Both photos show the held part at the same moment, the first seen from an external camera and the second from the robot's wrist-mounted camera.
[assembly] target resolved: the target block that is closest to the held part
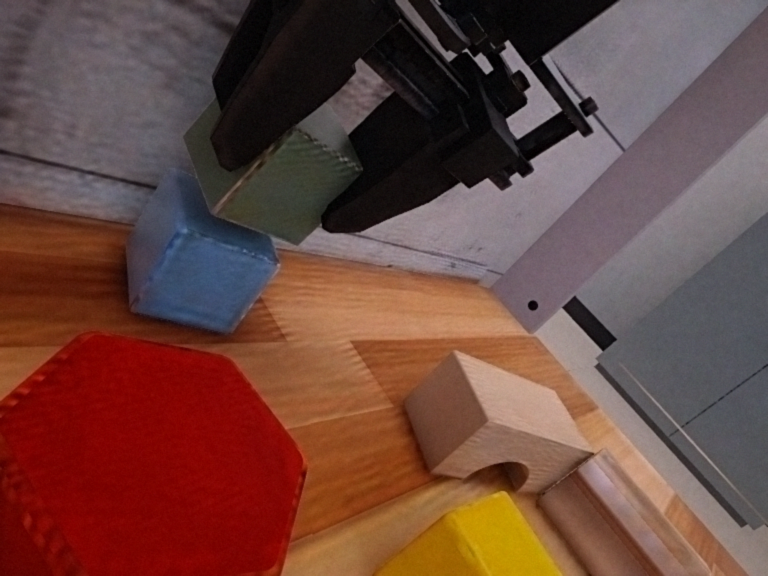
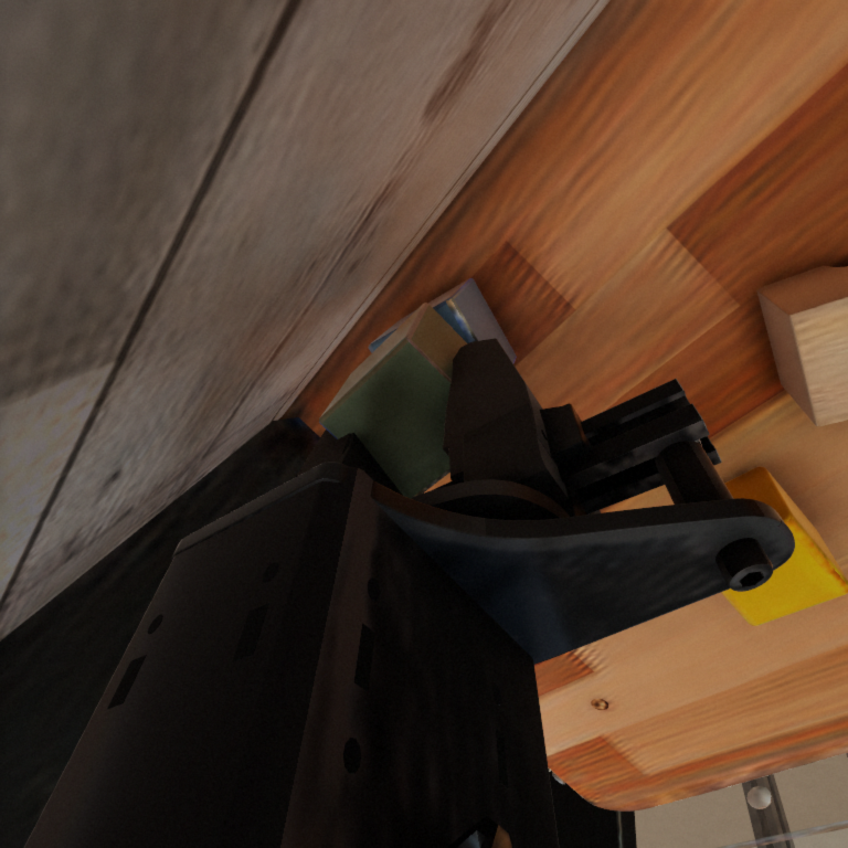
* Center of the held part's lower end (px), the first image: (241, 193)
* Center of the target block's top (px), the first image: (226, 214)
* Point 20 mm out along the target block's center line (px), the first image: (265, 157)
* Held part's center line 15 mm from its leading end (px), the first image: (277, 155)
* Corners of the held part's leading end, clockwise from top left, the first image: (179, 134), (264, 175), (298, 248), (210, 216)
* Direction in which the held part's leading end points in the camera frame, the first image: [-0.72, 0.60, 0.35]
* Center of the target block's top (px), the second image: (433, 368)
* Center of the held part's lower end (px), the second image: (425, 377)
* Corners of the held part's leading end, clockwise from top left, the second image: (350, 373), (426, 299), (504, 381), (425, 445)
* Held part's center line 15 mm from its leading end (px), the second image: (417, 400)
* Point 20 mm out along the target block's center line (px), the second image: (412, 395)
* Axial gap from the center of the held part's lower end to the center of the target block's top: 7.6 mm
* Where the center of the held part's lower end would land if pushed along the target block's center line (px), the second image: (433, 367)
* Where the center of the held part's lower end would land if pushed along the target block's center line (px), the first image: (227, 214)
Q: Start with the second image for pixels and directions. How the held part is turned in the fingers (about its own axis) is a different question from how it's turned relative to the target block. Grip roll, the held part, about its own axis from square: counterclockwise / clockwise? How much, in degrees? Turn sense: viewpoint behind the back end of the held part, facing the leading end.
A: 12 degrees counterclockwise
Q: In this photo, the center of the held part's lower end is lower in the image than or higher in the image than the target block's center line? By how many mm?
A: 0.2 mm higher
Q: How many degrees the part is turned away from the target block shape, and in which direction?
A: 12° counterclockwise
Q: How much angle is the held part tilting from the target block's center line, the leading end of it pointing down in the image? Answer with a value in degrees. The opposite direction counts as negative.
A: 0
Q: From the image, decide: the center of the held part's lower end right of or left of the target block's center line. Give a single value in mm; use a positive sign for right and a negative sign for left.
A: 0.0
